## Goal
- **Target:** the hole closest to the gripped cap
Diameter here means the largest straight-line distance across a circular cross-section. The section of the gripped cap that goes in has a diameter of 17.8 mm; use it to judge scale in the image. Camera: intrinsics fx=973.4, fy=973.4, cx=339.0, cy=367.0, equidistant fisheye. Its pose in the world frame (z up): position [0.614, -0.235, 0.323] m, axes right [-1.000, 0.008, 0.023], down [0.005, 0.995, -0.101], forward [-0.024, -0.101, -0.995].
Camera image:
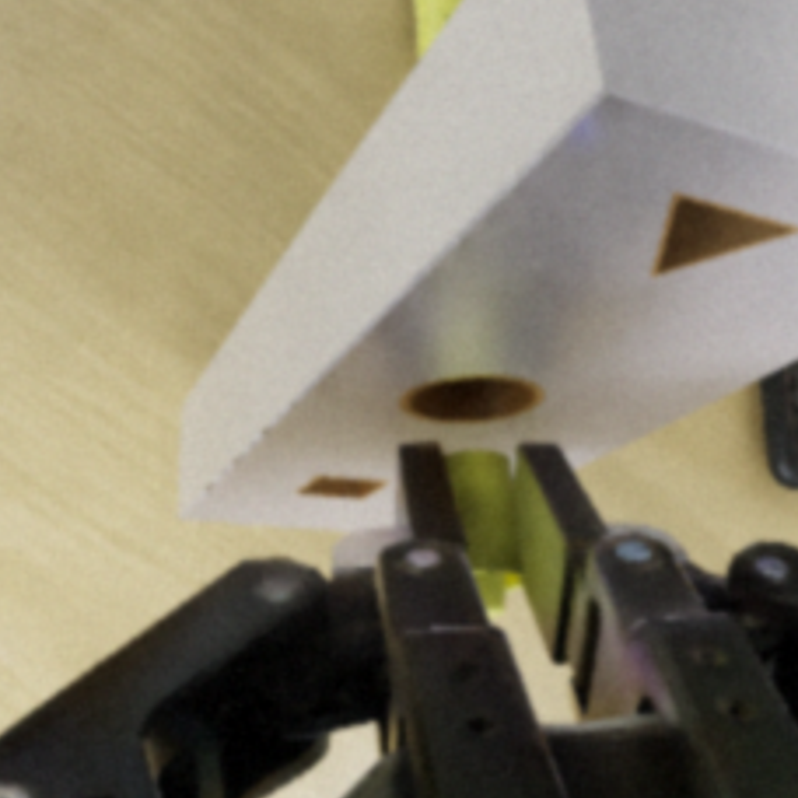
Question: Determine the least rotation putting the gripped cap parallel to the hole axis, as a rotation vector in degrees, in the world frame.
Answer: [-5, 0, 0]
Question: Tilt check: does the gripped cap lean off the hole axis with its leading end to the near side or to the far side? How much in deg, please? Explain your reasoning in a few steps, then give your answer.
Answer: If it were straight, the gripped cap would be seen about 75° from end-on
It's seen about 69° from end-on
Its back end leans 75 - 69 = 6° to the near side, so its leading end points to the far side
Answer: 6° to the far side
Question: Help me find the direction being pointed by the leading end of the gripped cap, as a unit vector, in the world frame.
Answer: [0.00, -0.93, -0.36]
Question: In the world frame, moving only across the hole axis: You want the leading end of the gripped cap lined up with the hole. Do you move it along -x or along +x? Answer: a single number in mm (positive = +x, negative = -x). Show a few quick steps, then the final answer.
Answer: Move right ≈ 0.8 mm, along [-0.99, -0.04, 0.16]
Move to the far side ≈ -15.1 mm, along [-0.17, 0.27, -0.95]
x: 0.8 × -0.99 + -15.1 × -0.17 = 1.8 mm
Answer: +1.8
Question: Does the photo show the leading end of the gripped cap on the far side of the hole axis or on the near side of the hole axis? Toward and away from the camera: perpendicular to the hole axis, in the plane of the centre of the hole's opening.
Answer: Far side
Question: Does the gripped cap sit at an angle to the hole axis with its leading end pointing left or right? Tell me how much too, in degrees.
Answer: 1° left
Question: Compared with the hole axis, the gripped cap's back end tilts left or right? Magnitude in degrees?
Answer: 1° right
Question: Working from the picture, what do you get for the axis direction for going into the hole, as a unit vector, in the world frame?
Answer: [0.00, -0.96, -0.27]
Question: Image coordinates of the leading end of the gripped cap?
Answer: (470, 464)
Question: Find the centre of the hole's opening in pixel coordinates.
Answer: (471, 400)
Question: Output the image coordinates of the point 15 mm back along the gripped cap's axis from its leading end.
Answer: (476, 543)
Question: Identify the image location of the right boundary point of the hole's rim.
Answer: (535, 396)
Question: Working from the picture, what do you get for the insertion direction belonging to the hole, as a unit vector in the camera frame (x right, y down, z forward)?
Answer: [-0.01, -0.93, 0.36]
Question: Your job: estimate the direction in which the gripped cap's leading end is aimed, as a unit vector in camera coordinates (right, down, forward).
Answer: [-0.01, -0.89, 0.45]
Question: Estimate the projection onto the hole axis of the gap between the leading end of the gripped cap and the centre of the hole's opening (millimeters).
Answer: 7.0
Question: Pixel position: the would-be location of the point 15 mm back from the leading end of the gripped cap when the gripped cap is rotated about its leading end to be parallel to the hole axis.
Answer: (475, 545)
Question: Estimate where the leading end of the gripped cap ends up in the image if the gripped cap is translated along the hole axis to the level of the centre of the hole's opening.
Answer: (468, 428)
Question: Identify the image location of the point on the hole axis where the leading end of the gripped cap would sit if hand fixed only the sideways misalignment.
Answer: (474, 440)
